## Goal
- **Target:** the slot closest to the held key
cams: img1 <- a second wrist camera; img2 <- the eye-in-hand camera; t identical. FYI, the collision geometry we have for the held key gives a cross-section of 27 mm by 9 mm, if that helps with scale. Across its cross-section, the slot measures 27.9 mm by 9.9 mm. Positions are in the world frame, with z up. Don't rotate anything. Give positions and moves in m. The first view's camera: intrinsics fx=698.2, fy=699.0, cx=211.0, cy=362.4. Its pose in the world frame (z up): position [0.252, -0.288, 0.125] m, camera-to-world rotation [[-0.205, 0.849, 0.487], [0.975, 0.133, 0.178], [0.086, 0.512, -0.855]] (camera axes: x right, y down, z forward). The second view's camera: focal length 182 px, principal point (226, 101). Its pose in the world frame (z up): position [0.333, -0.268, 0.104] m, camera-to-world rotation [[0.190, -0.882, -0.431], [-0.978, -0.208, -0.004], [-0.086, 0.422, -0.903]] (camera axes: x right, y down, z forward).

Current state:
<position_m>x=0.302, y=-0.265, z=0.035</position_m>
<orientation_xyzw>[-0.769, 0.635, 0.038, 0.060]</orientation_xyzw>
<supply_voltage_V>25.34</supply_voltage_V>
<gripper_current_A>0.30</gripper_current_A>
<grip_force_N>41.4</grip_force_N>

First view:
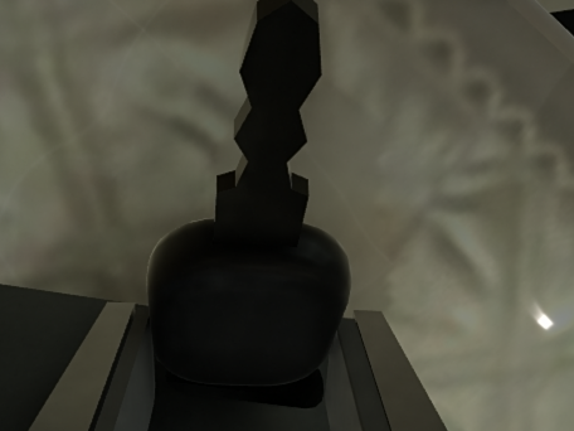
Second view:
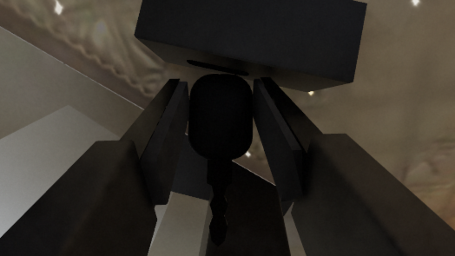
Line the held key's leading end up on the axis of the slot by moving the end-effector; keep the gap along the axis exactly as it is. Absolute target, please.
x=0.302, y=-0.263, z=0.035

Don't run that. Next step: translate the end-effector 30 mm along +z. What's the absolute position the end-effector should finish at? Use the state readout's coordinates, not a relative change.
x=0.302, y=-0.265, z=0.065
